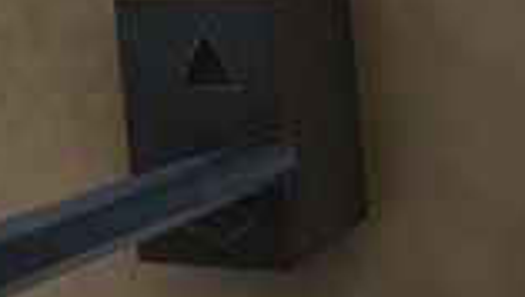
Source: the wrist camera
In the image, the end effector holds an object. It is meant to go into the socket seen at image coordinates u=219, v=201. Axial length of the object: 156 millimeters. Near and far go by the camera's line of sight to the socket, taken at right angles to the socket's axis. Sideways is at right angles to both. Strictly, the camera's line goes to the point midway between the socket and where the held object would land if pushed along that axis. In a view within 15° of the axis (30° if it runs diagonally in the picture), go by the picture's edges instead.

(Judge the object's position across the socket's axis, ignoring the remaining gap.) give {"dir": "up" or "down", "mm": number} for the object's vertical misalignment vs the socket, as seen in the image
{"dir": "up", "mm": 1}
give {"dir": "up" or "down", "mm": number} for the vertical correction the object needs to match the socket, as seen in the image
{"dir": "down", "mm": 1}
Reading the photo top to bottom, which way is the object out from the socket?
Toward the top
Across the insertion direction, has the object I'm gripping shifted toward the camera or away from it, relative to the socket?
It has shifted toward the camera.
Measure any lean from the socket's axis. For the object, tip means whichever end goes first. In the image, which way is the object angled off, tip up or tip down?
Tip down
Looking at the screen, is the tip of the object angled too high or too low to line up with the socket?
Too low
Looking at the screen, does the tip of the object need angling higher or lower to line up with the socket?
Higher
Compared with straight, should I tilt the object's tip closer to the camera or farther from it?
Closer to the camera.
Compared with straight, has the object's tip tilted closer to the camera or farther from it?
Farther from the camera.
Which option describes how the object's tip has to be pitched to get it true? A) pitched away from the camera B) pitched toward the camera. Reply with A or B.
B
